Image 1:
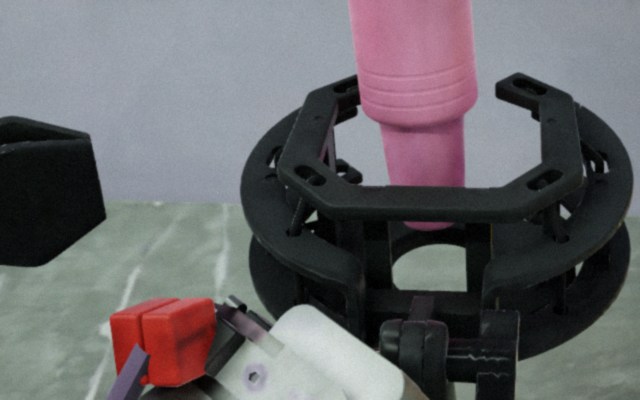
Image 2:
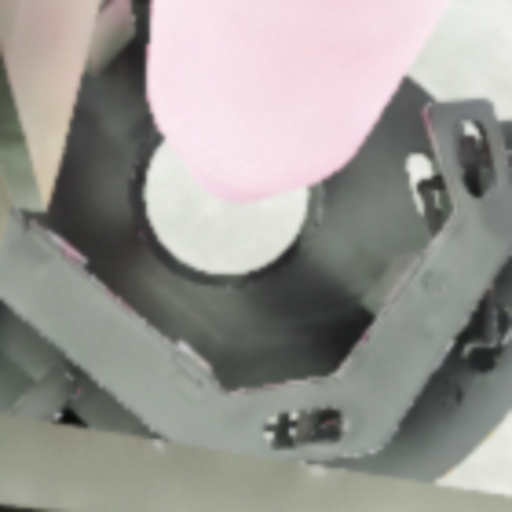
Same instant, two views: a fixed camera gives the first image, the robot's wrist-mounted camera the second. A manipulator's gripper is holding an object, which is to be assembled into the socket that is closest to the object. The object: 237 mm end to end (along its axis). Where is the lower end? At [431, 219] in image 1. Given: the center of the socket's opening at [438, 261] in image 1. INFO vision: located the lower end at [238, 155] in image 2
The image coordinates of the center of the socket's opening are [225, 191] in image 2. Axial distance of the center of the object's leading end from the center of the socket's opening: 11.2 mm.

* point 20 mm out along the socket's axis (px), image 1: [436, 203]
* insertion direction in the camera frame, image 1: [0.06, 0.81, 0.58]
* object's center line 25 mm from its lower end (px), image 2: [254, 107]
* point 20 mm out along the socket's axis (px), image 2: [231, 180]
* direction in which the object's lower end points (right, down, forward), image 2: [-0.12, 0.32, 0.94]
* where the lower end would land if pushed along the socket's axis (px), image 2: [234, 162]
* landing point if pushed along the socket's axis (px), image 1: [432, 250]
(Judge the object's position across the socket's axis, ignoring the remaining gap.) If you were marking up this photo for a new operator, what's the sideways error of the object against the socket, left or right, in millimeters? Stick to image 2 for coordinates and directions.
Right, 1.5 mm
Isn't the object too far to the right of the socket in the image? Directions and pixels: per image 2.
Yes
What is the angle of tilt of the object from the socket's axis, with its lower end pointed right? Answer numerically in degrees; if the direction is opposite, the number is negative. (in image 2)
-2
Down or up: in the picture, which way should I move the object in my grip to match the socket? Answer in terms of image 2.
down
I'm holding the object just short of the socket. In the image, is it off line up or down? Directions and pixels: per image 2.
up
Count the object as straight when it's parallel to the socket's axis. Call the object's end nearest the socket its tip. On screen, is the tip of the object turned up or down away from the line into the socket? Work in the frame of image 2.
down
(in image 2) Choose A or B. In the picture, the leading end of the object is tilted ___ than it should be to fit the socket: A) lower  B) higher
A
